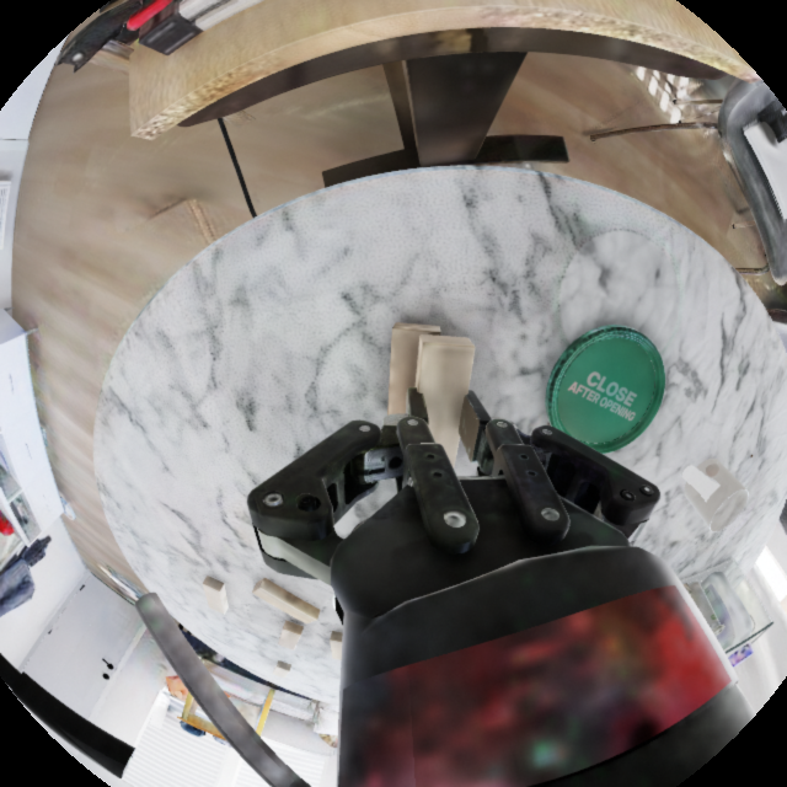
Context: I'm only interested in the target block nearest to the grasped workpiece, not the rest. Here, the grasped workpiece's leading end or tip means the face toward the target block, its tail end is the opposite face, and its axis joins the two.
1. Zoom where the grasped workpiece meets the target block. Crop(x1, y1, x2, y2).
crop(320, 280, 540, 500)
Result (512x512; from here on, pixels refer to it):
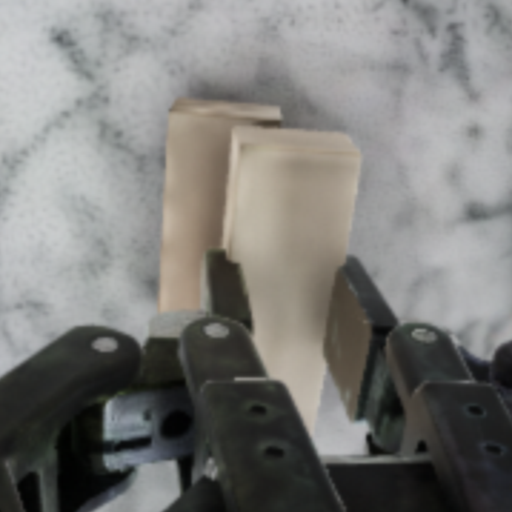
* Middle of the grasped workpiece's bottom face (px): [271, 284]
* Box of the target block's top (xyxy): [151, 108, 284, 409]
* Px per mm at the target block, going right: 4.2
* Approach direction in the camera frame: [0.11, -0.41, 0.91]
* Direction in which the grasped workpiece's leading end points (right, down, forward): [-0.02, -0.44, 0.90]
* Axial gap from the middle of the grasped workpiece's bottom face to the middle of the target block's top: 2.6 mm
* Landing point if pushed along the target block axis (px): [271, 280]
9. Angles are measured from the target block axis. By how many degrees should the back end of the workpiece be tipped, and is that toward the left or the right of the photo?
7°, toward the left.
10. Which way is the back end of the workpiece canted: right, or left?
It's canted right.
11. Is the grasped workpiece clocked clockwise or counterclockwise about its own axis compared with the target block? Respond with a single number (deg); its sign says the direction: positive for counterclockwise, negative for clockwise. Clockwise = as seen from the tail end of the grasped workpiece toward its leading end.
0
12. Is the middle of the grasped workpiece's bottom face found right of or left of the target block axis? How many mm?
13.9 mm right
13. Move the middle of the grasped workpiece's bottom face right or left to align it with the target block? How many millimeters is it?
13.9 mm left
